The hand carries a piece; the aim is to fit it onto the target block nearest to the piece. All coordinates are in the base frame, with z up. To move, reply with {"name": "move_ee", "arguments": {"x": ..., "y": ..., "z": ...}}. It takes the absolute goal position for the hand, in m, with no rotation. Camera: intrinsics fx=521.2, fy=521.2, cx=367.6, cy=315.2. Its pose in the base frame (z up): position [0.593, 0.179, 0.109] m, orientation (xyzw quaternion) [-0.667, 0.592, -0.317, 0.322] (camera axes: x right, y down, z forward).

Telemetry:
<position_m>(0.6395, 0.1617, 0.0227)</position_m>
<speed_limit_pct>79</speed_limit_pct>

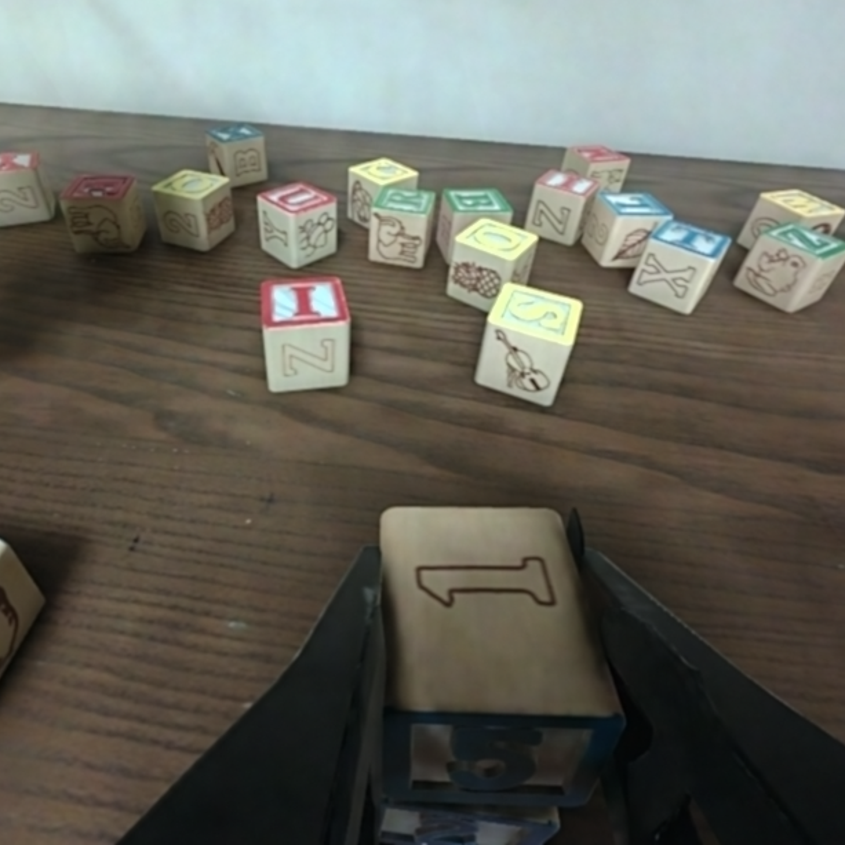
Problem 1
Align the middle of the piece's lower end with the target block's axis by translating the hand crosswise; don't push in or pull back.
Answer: {"name": "move_ee", "arguments": {"x": 0.6394, "y": 0.1624, "z": 0.0227}}

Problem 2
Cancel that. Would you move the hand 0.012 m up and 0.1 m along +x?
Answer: {"name": "move_ee", "arguments": {"x": 0.7395, "y": 0.1617, "z": 0.0347}}
